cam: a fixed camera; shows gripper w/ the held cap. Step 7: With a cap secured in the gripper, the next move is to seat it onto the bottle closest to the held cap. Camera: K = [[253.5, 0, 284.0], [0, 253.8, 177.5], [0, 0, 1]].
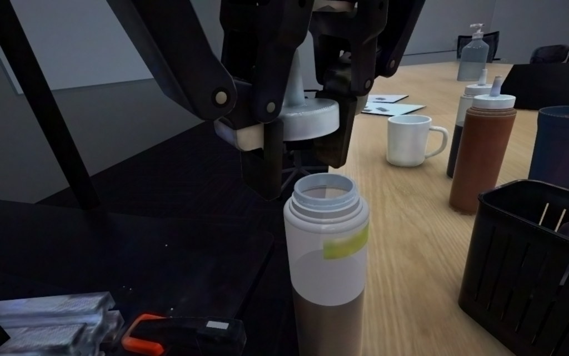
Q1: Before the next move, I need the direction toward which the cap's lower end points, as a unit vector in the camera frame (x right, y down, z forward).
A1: [0.10, 0.90, 0.42]
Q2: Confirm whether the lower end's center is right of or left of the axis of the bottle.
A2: left
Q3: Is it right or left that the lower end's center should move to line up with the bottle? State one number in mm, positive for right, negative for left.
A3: +12.9
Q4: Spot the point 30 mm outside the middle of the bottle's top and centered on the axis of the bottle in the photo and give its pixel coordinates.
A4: x=323, y=131
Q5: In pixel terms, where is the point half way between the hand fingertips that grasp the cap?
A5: x=296, y=176
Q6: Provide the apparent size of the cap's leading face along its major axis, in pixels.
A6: 85 px
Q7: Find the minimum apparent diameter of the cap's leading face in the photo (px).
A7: 22 px
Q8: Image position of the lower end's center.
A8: x=296, y=128
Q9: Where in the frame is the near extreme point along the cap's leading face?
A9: x=294, y=141
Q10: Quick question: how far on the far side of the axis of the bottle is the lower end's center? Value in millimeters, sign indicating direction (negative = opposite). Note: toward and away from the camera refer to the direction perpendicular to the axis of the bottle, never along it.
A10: -7.8
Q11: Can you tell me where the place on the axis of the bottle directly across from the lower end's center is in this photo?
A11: x=322, y=122
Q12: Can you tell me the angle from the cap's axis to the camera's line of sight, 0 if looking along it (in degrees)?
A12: 76°
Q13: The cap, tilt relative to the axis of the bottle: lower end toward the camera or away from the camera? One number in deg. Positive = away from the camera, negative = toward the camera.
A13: +1
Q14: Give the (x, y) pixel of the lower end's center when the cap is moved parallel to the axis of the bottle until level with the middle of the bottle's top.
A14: x=301, y=192
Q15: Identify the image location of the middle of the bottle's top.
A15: x=324, y=184
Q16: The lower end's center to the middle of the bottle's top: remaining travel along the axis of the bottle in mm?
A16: 34.4 mm
